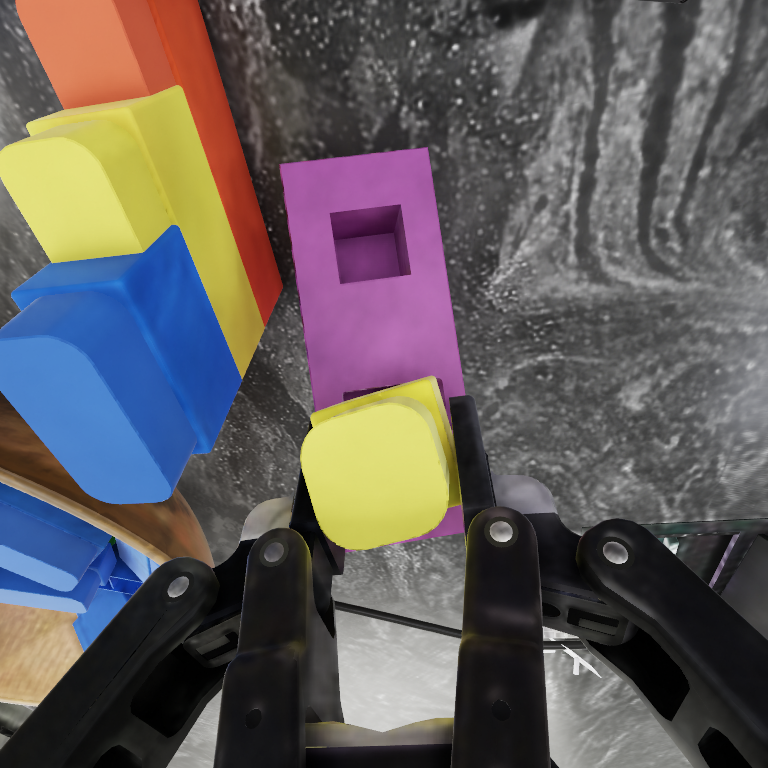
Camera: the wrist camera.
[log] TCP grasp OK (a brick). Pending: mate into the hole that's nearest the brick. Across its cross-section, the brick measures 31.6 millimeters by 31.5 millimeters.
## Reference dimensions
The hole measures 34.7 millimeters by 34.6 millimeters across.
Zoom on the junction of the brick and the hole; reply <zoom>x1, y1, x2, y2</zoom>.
<zoom>240, 310, 500, 570</zoom>
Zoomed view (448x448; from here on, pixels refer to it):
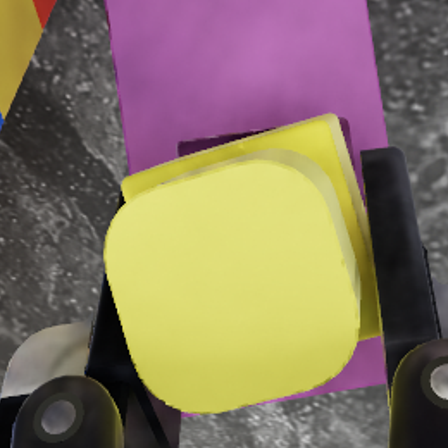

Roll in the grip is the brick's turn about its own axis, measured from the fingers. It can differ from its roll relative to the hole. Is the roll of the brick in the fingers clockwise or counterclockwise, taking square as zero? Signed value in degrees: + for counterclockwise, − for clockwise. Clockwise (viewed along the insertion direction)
9

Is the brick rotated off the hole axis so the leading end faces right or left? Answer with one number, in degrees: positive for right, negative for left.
12

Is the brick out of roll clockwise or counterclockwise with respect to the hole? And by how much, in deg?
Counterclockwise, 8°

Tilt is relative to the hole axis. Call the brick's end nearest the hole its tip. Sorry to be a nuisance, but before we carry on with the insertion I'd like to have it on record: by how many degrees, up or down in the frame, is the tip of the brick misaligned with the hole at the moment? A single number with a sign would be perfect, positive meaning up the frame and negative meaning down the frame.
+4°

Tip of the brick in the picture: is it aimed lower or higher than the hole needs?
higher

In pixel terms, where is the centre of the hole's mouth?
(274, 216)

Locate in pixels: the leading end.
(278, 216)

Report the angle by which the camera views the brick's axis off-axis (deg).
10°

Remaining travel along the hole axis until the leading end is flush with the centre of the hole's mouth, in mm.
Unclear from nearly end-on: roughly 0 to 15 mm. A look from the side would help.

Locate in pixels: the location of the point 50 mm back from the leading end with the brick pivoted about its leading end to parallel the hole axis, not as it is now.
(317, 246)

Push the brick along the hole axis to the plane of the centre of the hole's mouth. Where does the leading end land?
(274, 213)

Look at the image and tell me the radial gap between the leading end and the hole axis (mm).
0.6 mm
